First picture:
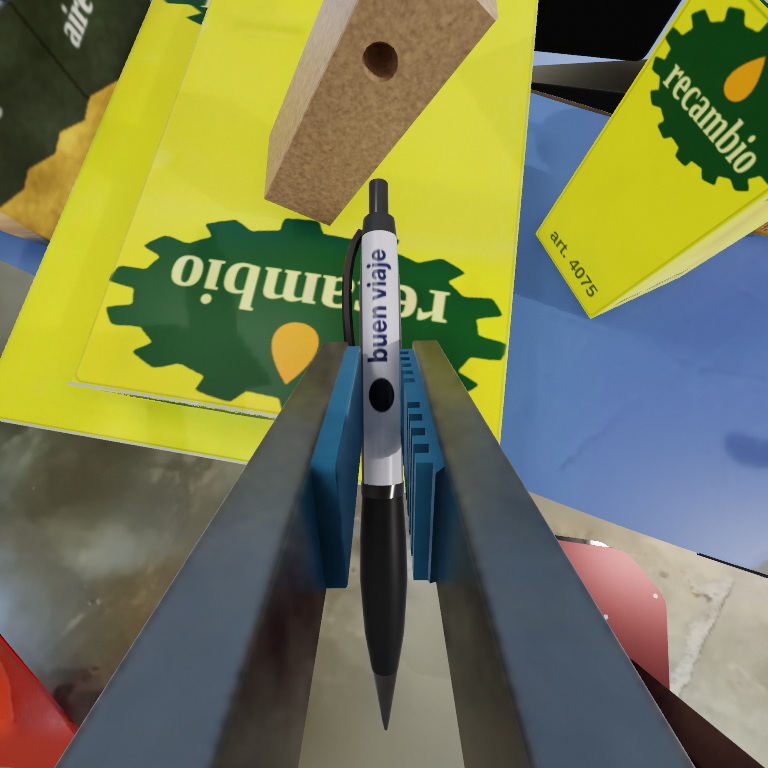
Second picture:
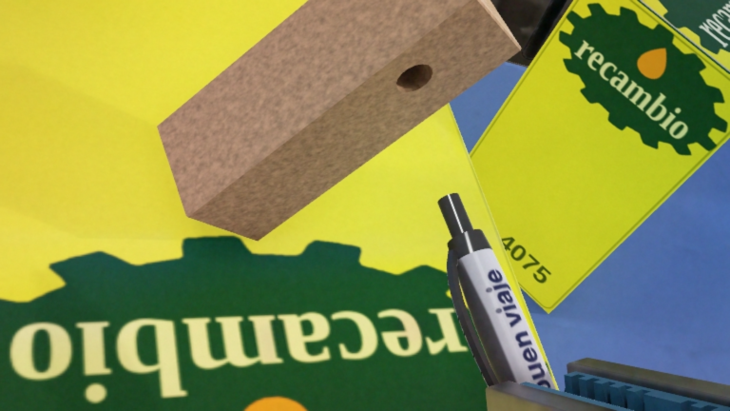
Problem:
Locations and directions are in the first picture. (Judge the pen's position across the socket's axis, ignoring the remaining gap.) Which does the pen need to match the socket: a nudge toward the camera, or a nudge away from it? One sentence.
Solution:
It needs a nudge toward the camera.

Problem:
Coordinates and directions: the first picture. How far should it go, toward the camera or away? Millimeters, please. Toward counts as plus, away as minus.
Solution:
+8.8 mm

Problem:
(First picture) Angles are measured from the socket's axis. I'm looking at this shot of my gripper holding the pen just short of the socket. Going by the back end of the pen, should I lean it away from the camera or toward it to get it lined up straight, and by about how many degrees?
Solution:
Toward the camera, 8.1°

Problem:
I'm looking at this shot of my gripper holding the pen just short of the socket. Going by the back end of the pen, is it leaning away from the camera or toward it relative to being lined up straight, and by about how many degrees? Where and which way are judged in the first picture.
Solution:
Away from the camera, 8.1°

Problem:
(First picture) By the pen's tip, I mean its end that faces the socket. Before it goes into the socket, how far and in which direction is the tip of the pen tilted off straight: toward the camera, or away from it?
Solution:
8.1° toward the camera
